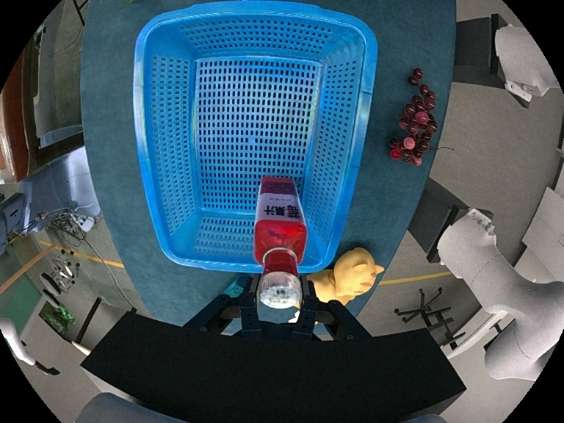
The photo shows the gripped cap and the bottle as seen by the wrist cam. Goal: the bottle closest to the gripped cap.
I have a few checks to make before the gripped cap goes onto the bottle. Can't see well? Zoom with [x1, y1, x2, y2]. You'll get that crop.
[220, 230, 320, 330]
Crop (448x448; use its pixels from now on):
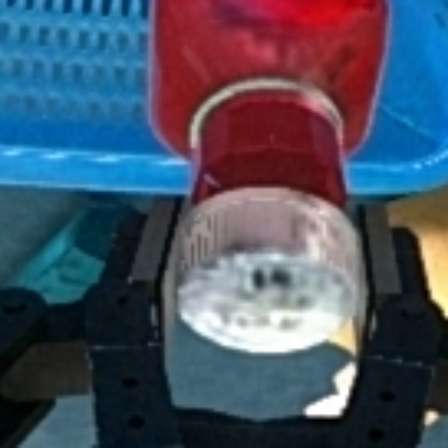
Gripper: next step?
Tilt the gripped cap's tail end 4° to the right, pivoting on its leading end. Shift the gripped cap 12.5 mm toward the viewer. Then slide it straight on.
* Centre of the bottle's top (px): (269,198)
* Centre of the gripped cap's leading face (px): (267,246)
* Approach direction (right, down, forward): [-0.04, -0.52, 0.86]
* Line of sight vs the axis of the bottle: 48°
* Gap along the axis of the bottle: 3.2 mm
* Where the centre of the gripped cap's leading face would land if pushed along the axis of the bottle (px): (267,235)
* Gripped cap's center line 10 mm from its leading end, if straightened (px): (269,281)
